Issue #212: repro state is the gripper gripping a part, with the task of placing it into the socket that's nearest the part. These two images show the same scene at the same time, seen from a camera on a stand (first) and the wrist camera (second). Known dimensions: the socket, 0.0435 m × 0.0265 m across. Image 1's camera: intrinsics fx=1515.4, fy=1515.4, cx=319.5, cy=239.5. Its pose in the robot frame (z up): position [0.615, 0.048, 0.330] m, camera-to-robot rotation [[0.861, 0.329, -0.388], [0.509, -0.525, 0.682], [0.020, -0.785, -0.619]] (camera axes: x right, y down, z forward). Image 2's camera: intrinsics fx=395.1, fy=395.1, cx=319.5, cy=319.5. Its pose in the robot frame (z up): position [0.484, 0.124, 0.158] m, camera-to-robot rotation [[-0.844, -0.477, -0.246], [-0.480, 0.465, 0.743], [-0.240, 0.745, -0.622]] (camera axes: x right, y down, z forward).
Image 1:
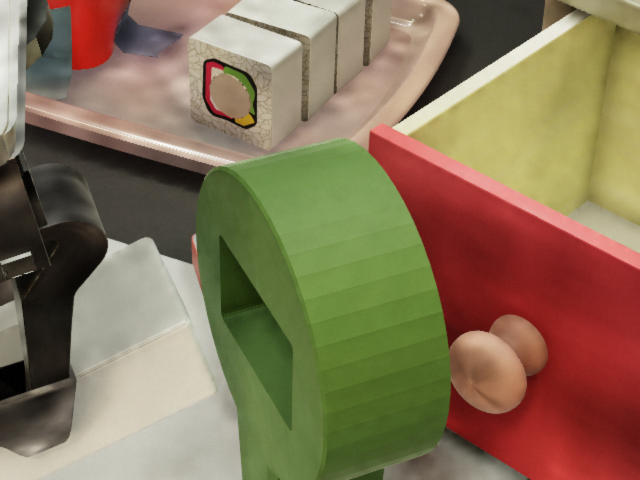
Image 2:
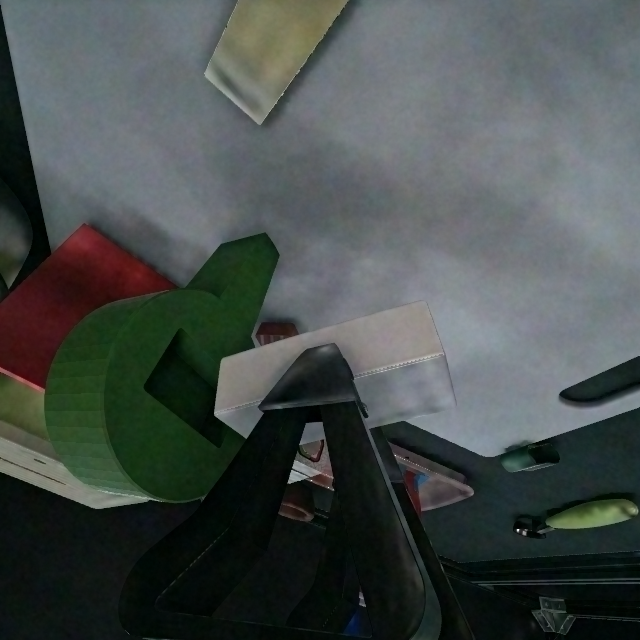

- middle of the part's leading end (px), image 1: [186, 310]
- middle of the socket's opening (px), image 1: [254, 330]
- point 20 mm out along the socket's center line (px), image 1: [173, 353]
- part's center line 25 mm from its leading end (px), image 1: [88, 356]
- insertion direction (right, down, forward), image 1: [0.91, -0.24, 0.34]
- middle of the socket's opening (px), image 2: [200, 390]
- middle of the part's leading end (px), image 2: [242, 408]
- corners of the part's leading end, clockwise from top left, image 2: [216, 358], [265, 403], [265, 454], [211, 415]
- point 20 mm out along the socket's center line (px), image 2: [242, 388]
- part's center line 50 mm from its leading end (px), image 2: [368, 375]
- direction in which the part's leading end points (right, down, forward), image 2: [-0.93, 0.28, 0.22]
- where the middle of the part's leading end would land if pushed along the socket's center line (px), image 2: [217, 408]
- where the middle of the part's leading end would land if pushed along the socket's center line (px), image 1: [235, 296]

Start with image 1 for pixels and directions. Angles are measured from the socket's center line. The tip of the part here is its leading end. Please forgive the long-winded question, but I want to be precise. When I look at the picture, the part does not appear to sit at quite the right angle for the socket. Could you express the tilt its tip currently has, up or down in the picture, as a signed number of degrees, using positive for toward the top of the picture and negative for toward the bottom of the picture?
+10°

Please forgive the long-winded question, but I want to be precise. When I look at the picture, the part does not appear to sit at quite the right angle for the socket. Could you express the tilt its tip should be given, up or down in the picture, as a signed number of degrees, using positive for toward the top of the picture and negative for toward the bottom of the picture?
-10°

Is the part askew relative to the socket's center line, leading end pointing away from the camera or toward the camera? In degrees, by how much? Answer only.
toward, 15 degrees

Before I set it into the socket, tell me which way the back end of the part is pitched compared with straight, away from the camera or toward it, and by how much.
Away from the camera by 15°

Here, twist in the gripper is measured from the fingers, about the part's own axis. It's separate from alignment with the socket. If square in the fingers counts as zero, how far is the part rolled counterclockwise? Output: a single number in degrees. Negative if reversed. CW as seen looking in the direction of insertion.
6

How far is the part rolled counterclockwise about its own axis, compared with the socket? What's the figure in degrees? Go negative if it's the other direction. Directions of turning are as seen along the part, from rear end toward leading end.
7

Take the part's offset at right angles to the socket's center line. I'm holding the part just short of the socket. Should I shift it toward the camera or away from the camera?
I should shift it toward the camera.

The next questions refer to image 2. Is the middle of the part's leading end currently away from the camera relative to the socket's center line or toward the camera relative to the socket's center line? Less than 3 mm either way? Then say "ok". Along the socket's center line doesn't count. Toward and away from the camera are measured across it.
away

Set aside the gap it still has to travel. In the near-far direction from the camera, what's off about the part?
It's too far from the camera.
